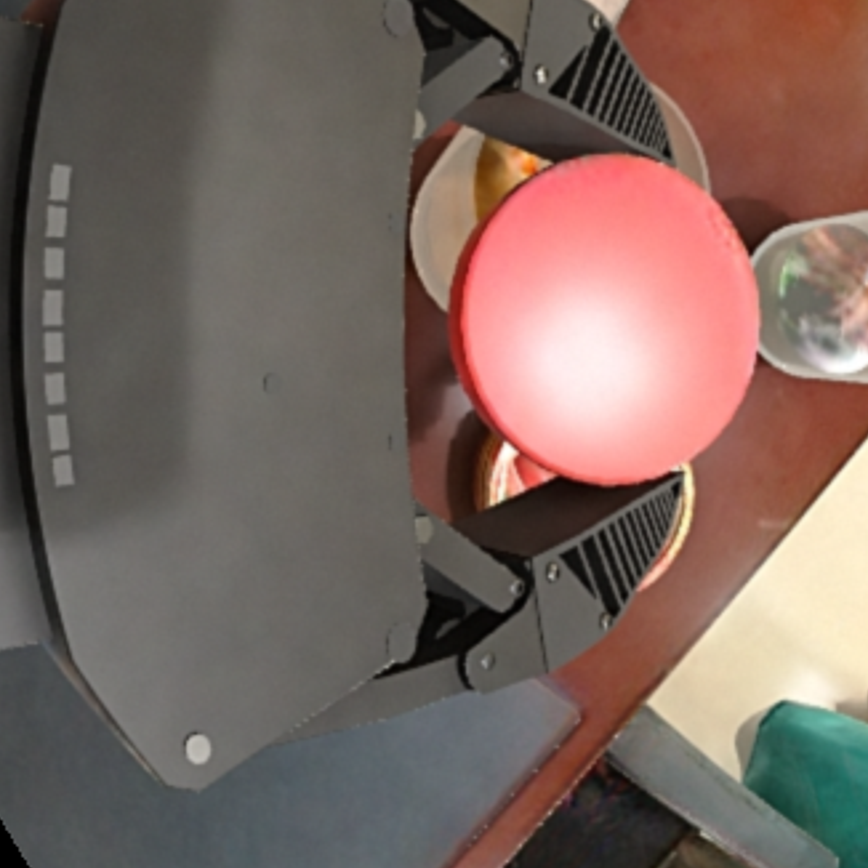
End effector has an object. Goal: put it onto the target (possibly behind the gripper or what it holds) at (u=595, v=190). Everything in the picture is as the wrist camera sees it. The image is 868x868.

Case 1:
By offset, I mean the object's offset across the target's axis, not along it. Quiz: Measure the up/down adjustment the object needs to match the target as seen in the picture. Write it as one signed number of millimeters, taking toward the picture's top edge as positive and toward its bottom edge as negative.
+29.4 mm
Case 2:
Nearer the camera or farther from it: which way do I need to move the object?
Farther from it.
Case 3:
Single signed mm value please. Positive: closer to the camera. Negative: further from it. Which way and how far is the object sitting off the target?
7.9
